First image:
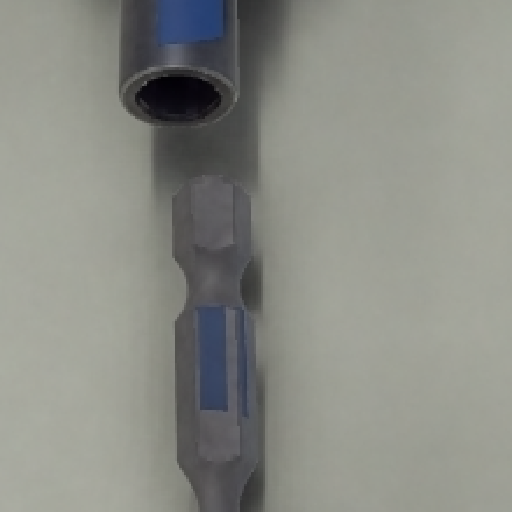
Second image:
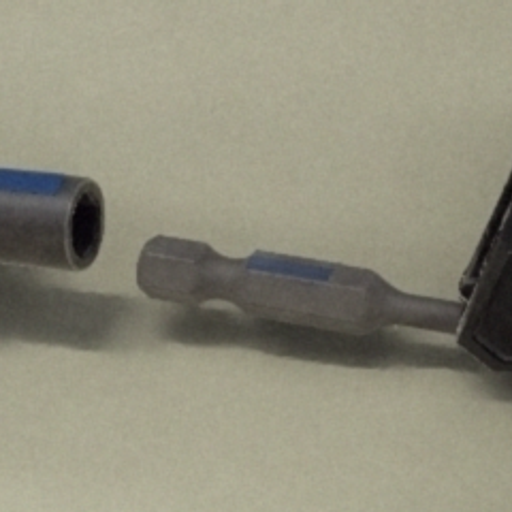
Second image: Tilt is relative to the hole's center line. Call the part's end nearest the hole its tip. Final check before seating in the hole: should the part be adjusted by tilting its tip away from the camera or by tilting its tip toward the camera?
It should be adjusted by tilting its tip 4° away from the camera.
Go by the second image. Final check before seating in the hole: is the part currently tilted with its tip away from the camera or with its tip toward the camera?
It is tilted with its tip 4° toward the camera.
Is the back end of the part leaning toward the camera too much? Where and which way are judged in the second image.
No
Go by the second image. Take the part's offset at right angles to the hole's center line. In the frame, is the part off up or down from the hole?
down
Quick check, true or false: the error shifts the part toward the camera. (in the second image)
False
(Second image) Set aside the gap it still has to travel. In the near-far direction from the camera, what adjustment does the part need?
Move it nearer the camera.
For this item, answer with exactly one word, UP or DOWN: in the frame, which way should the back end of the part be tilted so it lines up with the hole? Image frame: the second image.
UP
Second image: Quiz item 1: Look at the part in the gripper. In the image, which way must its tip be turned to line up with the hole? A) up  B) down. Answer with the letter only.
B
